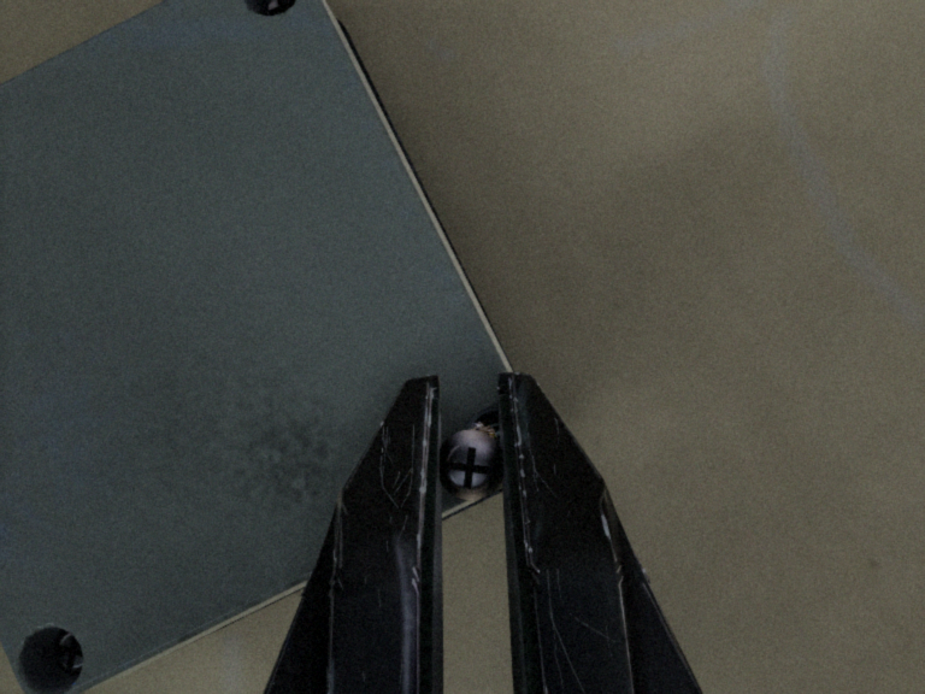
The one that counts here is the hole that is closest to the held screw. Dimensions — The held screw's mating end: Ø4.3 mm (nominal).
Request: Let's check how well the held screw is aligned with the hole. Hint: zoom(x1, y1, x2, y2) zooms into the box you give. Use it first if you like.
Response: zoom(400, 350, 570, 520)
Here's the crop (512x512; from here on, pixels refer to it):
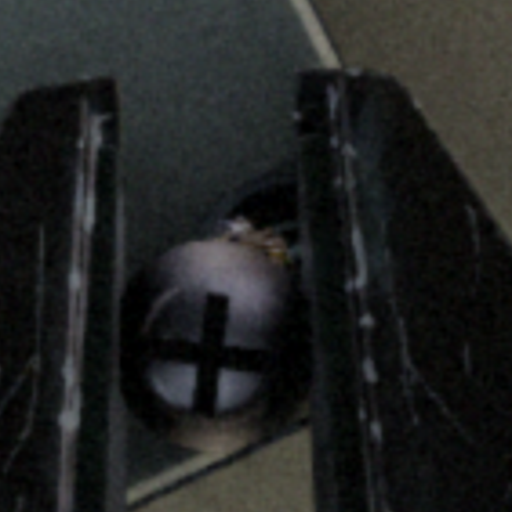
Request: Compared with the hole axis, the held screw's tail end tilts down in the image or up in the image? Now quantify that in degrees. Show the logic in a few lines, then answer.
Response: Leading end at (243, 265)
20 mm back along its center line: (217, 337)
If it were straight, that would be at (211, 258)
The difference has a component of 79.2 px down in the image
At about 28.34 px/mm, that's 79.2 / 28.34 = 2.8 mm
Its tail end leans asin(2.8 / 20) = 8° that way, so its leading end points up in the image
Answer: down, 8°
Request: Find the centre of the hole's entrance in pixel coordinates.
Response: (286, 269)
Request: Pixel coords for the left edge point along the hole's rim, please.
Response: (187, 269)
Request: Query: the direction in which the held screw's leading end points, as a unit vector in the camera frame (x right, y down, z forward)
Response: [0.06, -0.04, 1.00]
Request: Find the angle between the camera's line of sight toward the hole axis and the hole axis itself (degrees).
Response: 2°
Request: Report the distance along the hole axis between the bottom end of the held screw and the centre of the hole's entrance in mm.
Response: Can't tell exactly when looking along the axis: probably 0 to 5 mm. A look from the side would settle it.
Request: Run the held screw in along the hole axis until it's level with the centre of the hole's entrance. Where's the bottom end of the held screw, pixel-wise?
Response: (244, 265)
